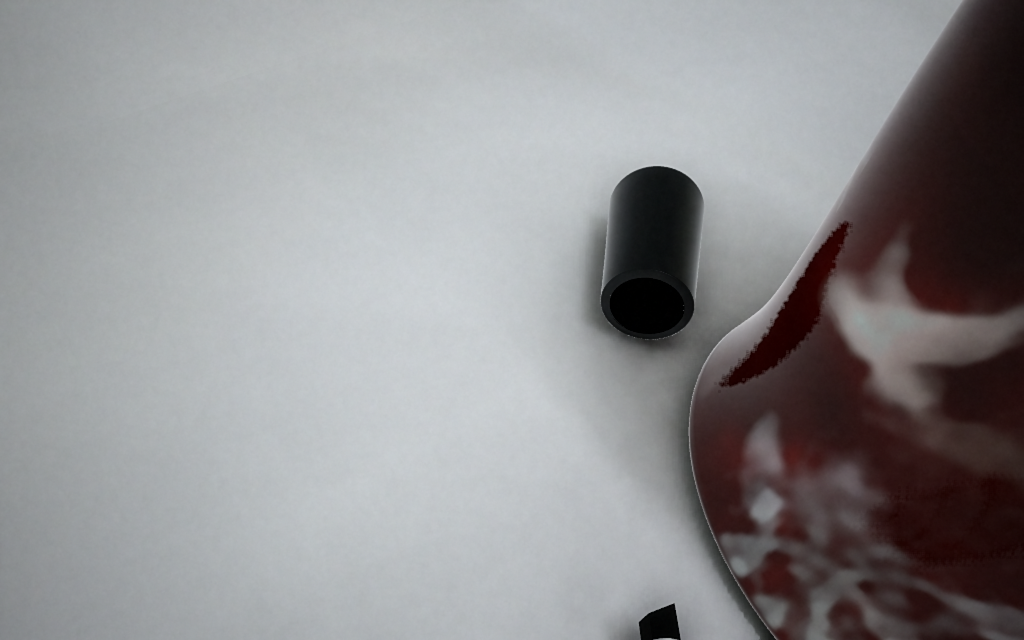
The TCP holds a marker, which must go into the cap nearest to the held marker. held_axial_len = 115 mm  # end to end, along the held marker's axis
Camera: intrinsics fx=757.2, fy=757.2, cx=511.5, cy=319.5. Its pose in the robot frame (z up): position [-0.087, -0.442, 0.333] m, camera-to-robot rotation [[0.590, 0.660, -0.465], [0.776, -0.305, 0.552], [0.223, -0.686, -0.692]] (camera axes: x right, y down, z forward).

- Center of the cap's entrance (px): (646, 306)

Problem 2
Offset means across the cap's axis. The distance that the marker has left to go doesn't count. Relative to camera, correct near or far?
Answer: Near

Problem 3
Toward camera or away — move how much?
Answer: 2.2 mm toward the camera.

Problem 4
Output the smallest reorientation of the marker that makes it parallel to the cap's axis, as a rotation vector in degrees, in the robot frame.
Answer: [2, 2, -12]

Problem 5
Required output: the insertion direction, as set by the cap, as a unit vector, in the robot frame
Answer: [-0.65, 0.76, 0.00]

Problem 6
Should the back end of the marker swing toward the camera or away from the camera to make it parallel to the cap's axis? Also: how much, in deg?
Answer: Toward, 1 deg
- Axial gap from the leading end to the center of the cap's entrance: 54.7 mm
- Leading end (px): (659, 605)

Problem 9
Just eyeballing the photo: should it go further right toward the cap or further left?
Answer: It should go further left.

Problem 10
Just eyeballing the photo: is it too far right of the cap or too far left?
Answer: It's too far right.
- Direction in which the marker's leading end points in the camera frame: [-0.01, -0.69, 0.73]

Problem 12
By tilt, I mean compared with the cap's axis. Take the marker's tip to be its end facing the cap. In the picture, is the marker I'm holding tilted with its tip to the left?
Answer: Yes
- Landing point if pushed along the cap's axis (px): (678, 318)
